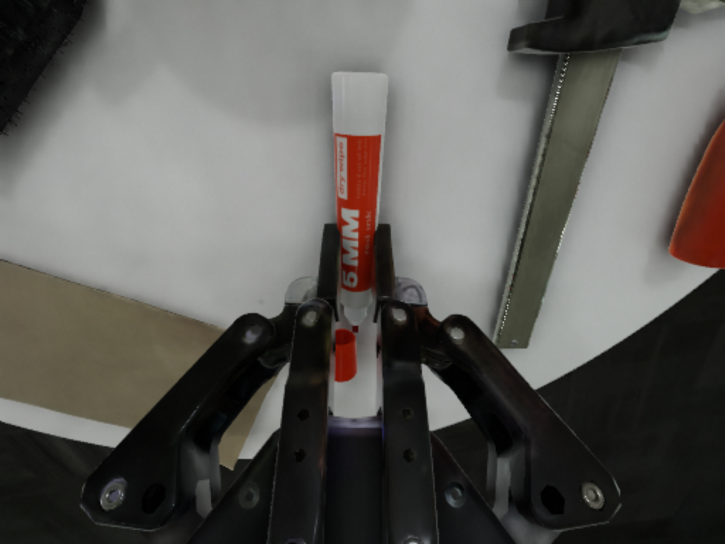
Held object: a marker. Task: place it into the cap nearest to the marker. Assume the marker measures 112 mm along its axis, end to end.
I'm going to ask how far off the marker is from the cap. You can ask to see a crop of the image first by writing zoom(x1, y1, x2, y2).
zoom(260, 250, 410, 400)
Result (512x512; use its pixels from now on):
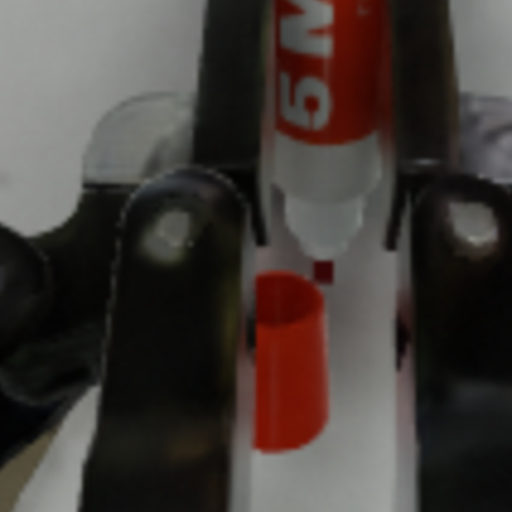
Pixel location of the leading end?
[323, 276]
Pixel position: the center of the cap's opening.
[276, 299]
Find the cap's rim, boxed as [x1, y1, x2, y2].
[237, 275, 315, 326]
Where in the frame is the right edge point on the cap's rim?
[315, 300]
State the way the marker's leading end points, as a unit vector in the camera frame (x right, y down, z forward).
[-0.03, 0.84, 0.54]
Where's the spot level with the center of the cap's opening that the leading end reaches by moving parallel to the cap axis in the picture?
[322, 294]
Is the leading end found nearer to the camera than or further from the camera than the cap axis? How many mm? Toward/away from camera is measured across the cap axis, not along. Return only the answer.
Further, 1 mm
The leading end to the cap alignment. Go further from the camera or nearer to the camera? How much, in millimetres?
Nearer, 1 mm
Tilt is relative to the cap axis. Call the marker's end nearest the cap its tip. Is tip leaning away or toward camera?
away
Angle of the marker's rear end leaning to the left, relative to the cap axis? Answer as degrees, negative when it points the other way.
1.0
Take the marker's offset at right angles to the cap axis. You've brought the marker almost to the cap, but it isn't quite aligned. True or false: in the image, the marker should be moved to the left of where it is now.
True
